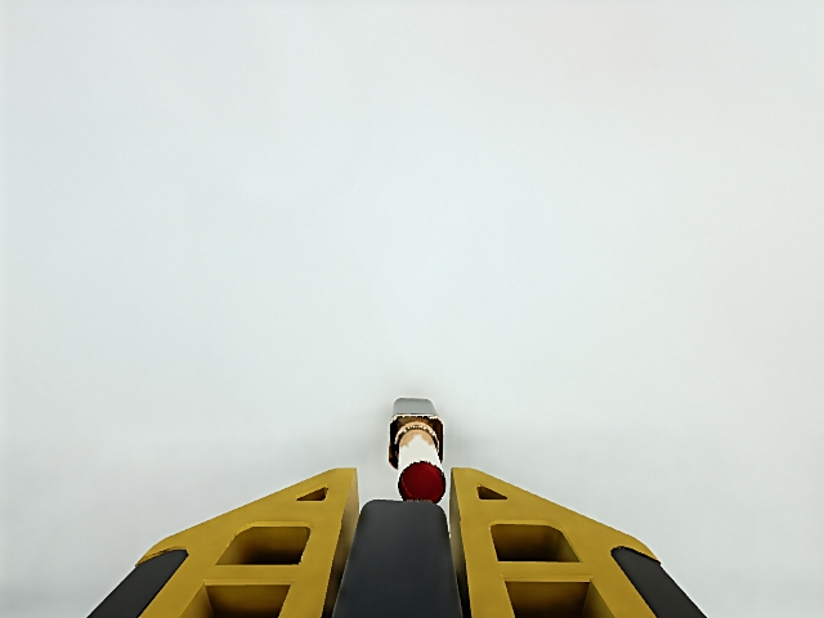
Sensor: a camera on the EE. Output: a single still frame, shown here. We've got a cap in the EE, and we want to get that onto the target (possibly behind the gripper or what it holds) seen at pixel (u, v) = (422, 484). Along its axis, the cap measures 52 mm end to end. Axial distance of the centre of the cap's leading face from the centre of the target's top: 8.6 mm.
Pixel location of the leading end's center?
(401, 544)
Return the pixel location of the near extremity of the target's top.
(420, 459)
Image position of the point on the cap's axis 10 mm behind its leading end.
(399, 578)
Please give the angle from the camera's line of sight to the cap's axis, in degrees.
26.3 degrees
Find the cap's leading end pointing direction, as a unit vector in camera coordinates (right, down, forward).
[0.00, 0.02, 1.00]
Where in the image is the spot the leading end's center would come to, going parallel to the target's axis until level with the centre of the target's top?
(401, 525)
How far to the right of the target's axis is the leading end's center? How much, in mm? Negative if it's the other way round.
-4
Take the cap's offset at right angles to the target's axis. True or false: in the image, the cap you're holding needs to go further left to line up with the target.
False
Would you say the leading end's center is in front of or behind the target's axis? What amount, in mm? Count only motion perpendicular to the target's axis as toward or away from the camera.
behind, 7 mm
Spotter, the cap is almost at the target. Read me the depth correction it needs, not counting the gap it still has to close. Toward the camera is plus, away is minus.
+7 mm
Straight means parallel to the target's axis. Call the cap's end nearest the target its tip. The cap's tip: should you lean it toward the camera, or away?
away
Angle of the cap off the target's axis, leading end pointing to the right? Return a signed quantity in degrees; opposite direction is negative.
1.5
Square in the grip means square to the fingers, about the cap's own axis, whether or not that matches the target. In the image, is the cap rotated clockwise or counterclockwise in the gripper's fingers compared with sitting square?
clockwise
